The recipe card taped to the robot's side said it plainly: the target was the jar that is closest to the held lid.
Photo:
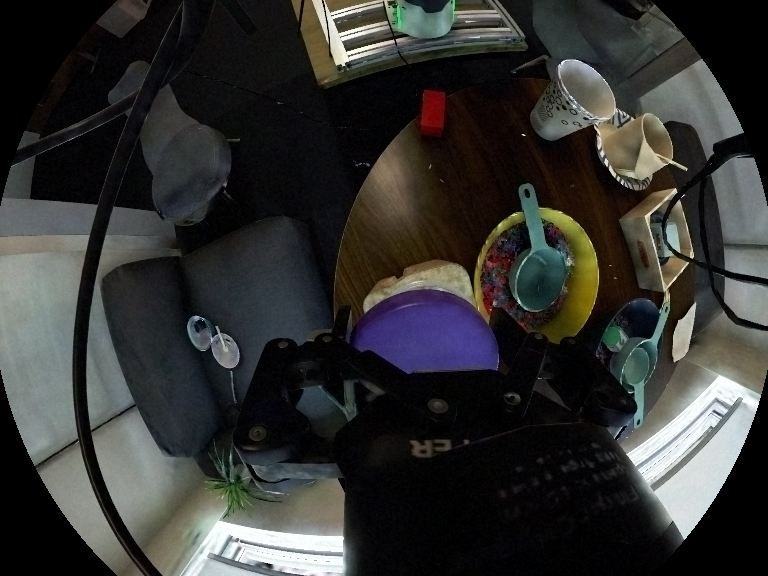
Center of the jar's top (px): (429, 339)
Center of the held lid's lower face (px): (420, 360)
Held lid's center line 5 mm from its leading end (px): (421, 365)
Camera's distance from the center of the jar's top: 21.1 cm
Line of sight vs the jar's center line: 19.2°
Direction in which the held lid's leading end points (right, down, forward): [-0.03, -0.36, 0.93]
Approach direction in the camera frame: [0.06, -0.13, 0.99]
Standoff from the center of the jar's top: 41.7 mm
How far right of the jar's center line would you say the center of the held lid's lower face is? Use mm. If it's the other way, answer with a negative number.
-9.2
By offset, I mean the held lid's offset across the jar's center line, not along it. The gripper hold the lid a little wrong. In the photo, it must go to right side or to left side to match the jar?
Right side
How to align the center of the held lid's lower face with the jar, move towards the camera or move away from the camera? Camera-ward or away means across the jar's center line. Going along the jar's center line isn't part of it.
Away
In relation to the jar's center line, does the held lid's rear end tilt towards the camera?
No
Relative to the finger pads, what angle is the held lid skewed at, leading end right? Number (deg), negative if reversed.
0.3
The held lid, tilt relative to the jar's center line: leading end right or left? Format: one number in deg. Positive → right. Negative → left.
-1.4
